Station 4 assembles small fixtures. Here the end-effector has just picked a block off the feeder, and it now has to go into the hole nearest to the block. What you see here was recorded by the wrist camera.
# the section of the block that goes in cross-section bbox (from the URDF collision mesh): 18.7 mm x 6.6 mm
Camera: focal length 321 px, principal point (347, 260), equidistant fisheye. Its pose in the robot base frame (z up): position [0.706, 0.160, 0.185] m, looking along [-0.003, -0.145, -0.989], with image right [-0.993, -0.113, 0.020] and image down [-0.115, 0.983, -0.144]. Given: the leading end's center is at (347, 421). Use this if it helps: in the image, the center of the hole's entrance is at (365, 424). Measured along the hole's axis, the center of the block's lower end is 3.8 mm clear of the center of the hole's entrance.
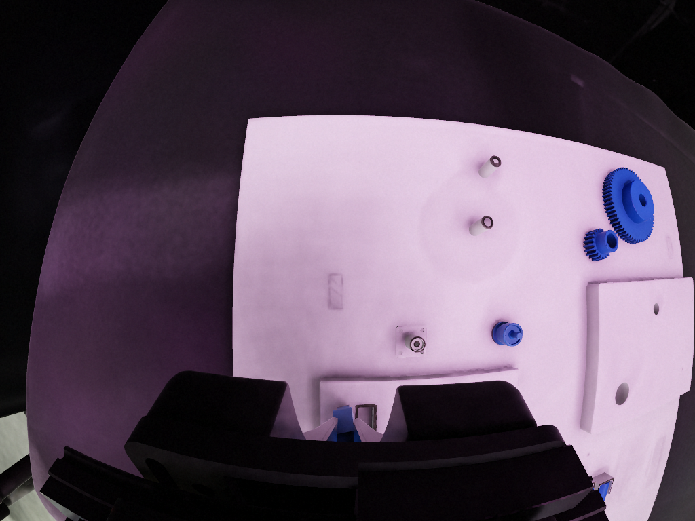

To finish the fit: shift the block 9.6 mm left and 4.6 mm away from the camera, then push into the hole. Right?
Not yet. That move goes the wrong way. Turn the block 13.5 degrees clockwise, as seen from its tail end. Shift the block 9.6 mm right and 4.6 mm away from the camera. Then guide it straight in.

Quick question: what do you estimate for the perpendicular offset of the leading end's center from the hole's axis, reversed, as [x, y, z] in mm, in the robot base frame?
[-10.5, 2.2, 0.0]

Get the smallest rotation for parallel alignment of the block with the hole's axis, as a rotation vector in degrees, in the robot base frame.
[1, -1, 0]

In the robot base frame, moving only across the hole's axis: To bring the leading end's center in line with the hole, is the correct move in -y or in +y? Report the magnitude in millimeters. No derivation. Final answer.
+y, 2.2 mm

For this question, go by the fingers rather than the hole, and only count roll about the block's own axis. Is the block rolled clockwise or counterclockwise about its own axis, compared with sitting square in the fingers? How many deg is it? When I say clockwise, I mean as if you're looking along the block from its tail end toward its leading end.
counterclockwise, 15.0 degrees
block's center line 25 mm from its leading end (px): (347, 440)
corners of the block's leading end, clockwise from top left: (336, 407), (349, 404), (357, 435), (345, 437)
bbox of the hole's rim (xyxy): [357, 406, 374, 441]
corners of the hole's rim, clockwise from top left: (358, 407), (374, 406), (373, 440), (357, 441)
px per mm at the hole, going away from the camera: 1.6
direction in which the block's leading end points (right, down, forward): [0.00, 0.14, 0.99]
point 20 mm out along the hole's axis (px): (368, 438)
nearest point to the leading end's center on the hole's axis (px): (366, 426)
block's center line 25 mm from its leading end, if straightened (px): (348, 439)
